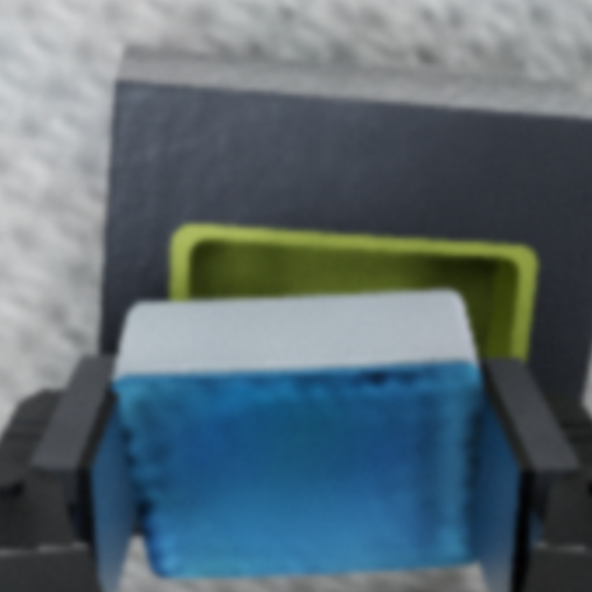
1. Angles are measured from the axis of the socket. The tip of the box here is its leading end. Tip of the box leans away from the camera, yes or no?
No

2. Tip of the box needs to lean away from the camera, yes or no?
Yes

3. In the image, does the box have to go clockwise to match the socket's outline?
Yes.

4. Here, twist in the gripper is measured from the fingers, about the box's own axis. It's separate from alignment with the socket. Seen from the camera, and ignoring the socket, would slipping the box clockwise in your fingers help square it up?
Yes

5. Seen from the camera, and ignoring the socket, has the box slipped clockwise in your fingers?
No

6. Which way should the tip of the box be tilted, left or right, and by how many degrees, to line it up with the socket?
Left, 8 degrees

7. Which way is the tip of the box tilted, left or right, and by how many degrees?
Right, 8 degrees

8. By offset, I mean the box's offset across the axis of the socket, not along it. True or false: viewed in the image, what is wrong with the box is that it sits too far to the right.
False
